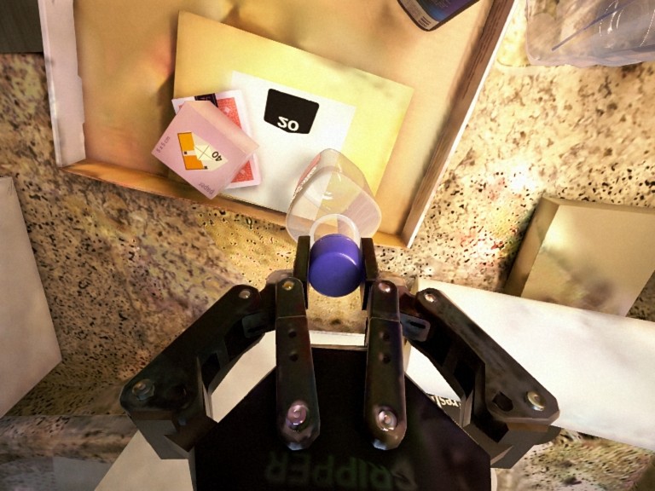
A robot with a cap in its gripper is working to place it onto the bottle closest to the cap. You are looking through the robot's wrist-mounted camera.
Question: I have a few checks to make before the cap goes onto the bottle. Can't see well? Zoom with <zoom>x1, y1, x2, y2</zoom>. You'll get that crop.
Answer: <zoom>290, 200, 390, 300</zoom>
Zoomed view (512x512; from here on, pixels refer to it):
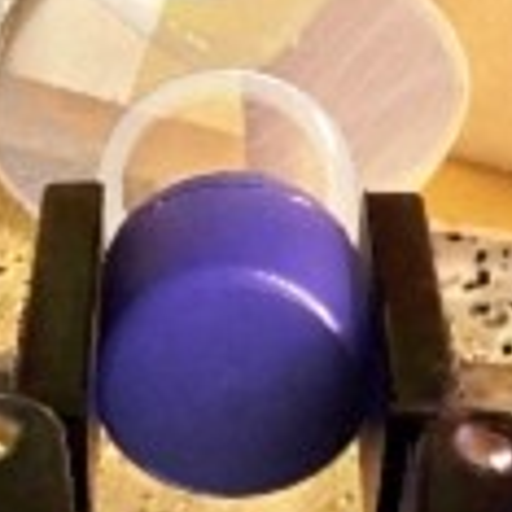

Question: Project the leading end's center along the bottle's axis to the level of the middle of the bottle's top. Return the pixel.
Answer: (229, 249)

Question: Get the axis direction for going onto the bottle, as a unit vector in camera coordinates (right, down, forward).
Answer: [0.00, -0.43, 0.90]

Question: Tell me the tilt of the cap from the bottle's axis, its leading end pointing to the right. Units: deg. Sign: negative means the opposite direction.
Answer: 1

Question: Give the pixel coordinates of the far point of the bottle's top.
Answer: (230, 342)

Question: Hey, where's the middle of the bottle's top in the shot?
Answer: (227, 256)

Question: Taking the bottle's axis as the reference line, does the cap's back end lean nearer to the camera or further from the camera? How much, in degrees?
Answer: Further, 4 degrees

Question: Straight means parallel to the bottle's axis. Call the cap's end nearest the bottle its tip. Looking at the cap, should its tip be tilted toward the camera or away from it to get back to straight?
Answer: away

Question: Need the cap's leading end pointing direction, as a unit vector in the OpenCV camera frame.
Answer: [0.01, -0.49, 0.87]

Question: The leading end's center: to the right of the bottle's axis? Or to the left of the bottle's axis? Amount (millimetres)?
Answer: Right, 0.3 mm

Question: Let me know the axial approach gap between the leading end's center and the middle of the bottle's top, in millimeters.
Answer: 8.3 mm

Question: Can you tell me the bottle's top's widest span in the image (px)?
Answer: 197 px

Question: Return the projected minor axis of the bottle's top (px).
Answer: 173 px

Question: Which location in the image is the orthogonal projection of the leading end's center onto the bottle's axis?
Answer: (228, 289)

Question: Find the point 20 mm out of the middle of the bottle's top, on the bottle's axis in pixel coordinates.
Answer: (230, 340)

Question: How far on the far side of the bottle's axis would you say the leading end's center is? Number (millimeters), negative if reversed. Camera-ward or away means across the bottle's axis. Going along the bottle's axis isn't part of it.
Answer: -0.8

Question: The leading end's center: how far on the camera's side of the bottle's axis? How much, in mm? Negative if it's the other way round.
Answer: 0.8

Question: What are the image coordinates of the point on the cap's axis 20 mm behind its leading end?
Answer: (232, 384)

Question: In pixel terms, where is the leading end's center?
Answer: (230, 282)

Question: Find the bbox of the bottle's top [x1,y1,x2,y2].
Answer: [130, 167, 324, 340]

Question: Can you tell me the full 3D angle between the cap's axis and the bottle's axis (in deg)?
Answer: 4 degrees
